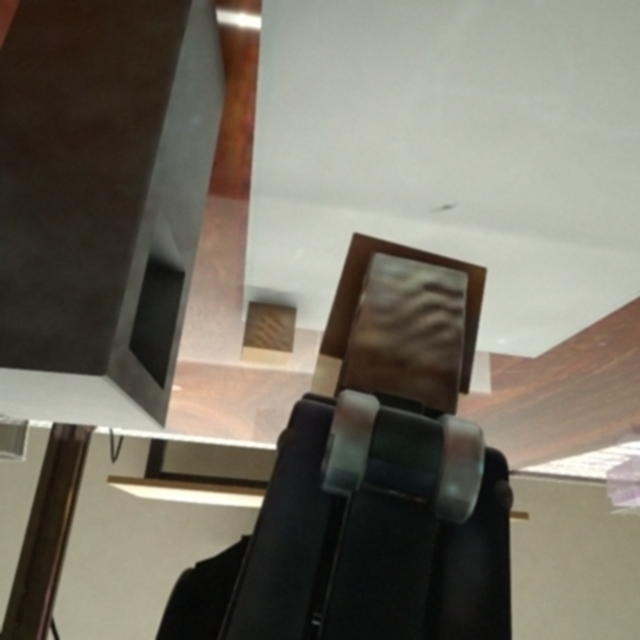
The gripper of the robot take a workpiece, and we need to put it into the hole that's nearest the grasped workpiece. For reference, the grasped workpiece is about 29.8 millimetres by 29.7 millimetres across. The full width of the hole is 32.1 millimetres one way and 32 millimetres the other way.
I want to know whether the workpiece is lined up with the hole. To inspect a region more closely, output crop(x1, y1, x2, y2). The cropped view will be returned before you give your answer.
crop(80, 120, 400, 440)
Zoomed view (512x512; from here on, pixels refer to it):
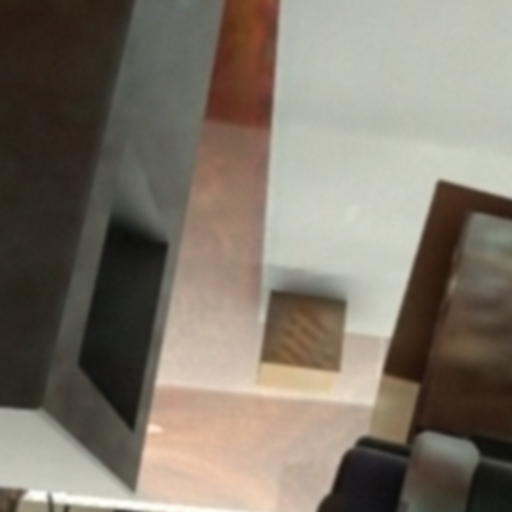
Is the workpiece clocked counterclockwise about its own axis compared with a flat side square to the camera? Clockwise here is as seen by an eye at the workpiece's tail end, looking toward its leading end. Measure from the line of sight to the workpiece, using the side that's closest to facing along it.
no
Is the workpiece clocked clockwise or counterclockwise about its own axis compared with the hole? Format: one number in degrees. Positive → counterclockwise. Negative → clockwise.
-4.0
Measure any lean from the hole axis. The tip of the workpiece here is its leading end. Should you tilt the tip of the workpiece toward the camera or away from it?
toward
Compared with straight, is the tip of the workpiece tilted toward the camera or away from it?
The tip is tilted 3.9° away from the camera.
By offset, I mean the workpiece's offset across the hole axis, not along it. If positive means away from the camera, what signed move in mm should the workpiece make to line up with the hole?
-1.7 mm
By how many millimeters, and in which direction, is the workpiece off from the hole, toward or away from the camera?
1.7 mm away from the camera
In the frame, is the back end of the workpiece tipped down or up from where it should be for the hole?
down
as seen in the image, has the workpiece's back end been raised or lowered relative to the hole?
it's been lowered.
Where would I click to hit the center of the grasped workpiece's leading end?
[399, 319]
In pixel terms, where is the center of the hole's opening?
[131, 293]
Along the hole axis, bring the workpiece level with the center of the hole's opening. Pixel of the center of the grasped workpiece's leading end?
[134, 294]
